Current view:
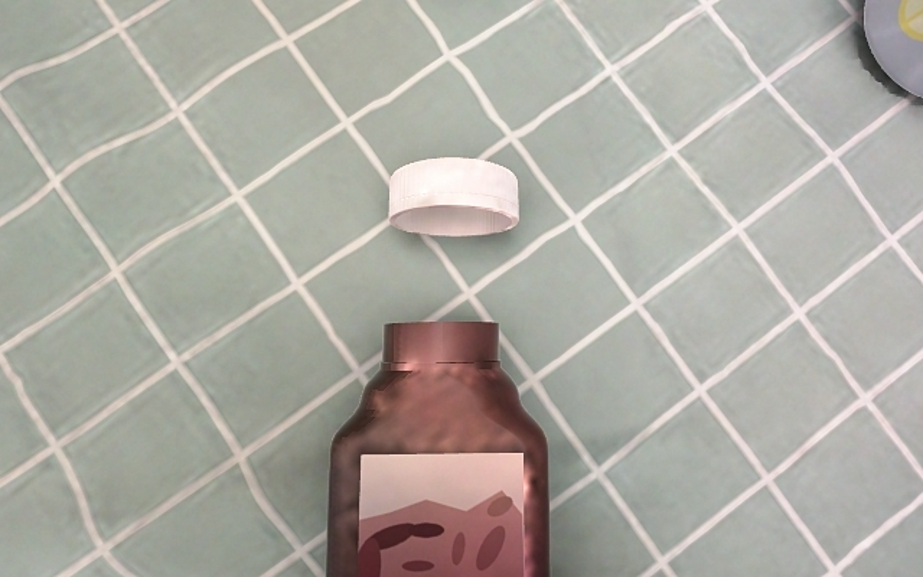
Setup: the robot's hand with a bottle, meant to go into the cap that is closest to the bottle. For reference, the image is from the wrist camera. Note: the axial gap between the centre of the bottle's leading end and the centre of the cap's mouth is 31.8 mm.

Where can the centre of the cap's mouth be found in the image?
(453, 223)
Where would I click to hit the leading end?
(441, 323)
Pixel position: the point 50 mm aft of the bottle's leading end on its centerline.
(441, 490)
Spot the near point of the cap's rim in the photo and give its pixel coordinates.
(454, 207)
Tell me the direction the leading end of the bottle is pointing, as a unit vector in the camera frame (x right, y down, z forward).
[-0.01, -0.99, 0.12]
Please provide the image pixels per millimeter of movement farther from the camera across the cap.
0.8
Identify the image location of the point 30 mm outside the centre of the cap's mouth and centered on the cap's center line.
(453, 318)
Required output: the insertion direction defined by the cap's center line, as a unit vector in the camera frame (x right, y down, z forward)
[0.01, -1.00, 0.10]
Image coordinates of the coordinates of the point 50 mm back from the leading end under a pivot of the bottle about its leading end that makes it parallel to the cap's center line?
(439, 488)
